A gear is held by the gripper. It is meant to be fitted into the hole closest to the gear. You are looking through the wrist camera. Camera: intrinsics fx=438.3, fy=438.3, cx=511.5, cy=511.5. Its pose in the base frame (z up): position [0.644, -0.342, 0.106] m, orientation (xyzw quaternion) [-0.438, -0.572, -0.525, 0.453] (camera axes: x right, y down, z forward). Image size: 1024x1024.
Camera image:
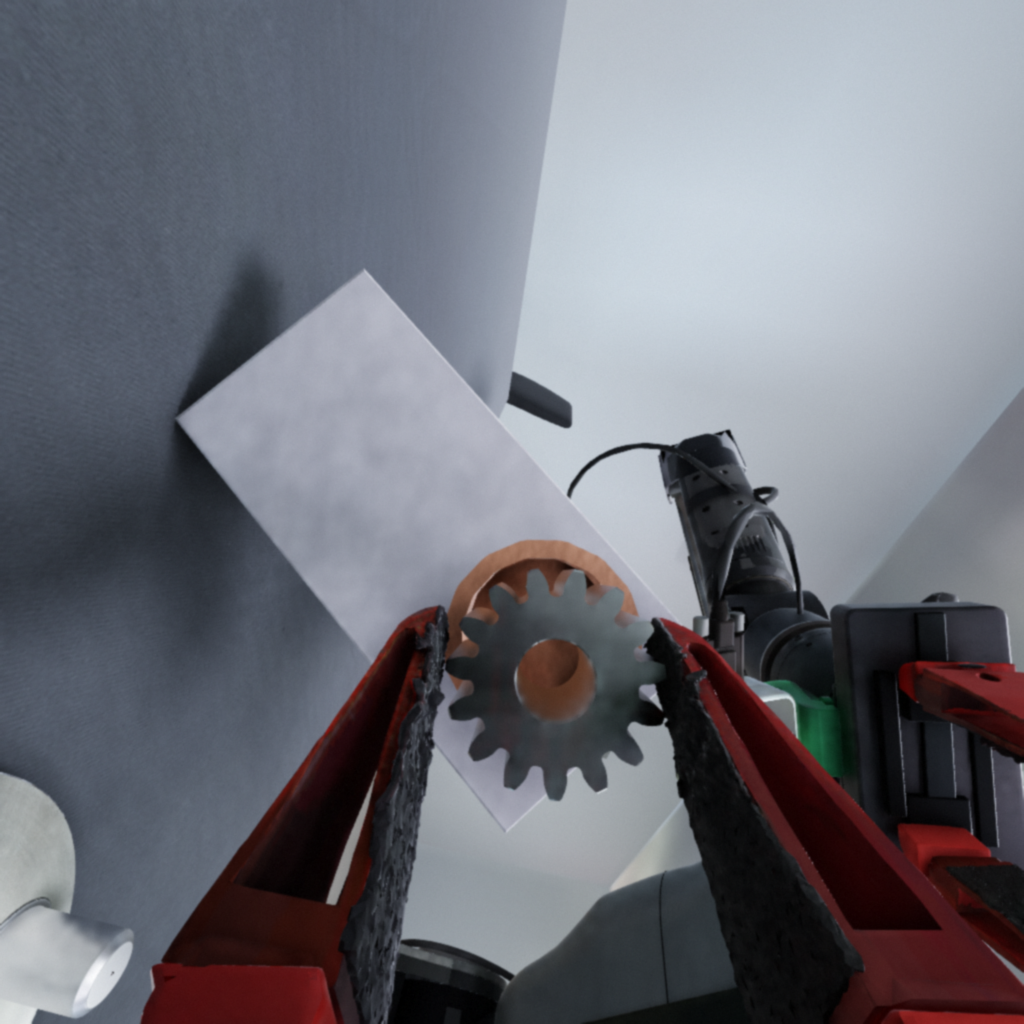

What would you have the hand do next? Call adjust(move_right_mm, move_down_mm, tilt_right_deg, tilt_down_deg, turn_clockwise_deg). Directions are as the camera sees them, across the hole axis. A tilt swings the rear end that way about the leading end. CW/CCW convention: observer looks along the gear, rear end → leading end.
adjust(-0.7, -2.3, 0, 1, 0)
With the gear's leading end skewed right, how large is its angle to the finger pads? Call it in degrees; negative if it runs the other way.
1
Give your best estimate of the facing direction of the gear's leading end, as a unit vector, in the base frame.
[0.07, 1.00, 0.01]
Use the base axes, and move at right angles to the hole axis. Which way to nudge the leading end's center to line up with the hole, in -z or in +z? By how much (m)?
-z, 0.0012 m
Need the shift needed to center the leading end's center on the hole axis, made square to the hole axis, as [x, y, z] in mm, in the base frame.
[-2.1, 0.1, -1.2]
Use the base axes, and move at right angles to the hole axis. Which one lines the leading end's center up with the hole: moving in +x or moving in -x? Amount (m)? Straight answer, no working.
-x, 0.0021 m
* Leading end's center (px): [548, 655]
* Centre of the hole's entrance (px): [542, 638]
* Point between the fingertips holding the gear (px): [548, 638]
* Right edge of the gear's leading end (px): [634, 656]
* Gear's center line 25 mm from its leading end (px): [555, 680]
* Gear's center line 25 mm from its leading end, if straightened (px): [556, 683]
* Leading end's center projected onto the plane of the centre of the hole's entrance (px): [545, 647]
